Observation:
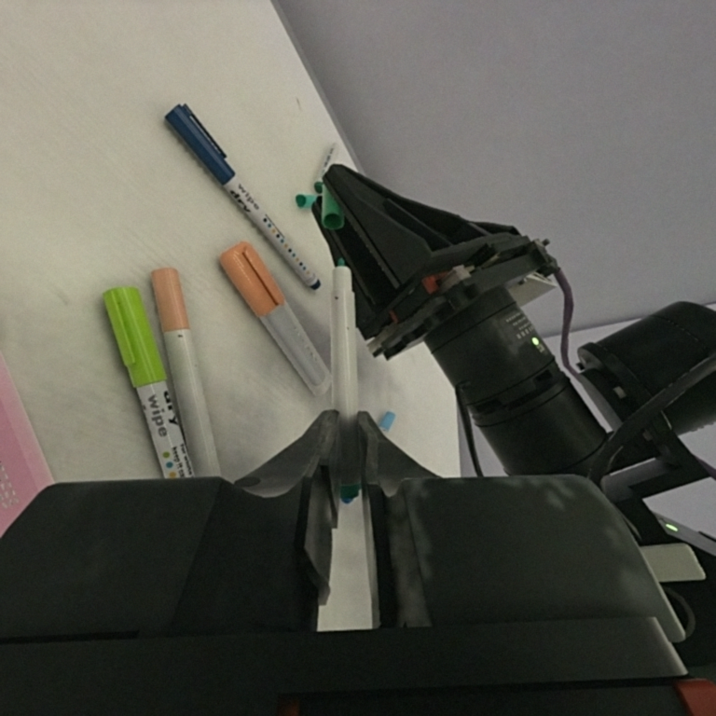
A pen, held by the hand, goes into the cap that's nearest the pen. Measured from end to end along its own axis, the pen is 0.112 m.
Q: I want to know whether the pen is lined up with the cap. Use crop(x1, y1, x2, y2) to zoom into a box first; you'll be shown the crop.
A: crop(270, 160, 410, 300)
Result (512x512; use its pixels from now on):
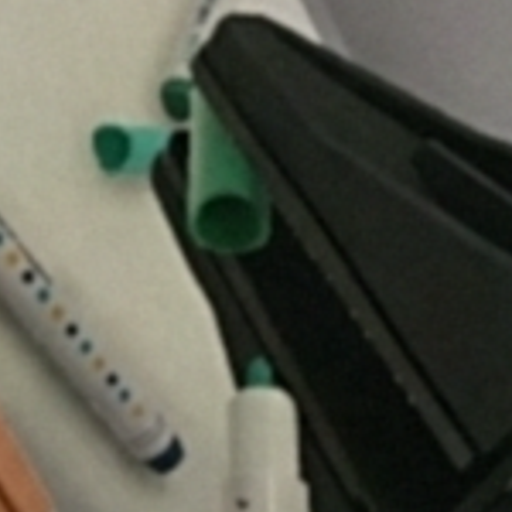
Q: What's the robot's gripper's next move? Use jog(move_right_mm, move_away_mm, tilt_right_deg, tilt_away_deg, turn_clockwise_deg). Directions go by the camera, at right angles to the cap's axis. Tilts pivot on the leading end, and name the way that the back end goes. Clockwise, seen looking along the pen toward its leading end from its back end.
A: jog(-4.1, 2.0, -1, -16, 0)
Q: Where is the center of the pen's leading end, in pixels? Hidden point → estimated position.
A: (258, 360)
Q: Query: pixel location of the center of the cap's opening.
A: (229, 223)
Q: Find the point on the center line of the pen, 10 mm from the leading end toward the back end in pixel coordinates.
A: (260, 428)
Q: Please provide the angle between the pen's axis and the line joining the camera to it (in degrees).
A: 62.0
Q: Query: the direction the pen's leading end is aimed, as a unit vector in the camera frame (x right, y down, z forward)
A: [-0.04, -0.98, 0.18]
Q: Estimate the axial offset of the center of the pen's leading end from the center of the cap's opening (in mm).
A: 29
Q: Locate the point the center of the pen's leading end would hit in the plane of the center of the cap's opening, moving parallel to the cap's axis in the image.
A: (256, 212)
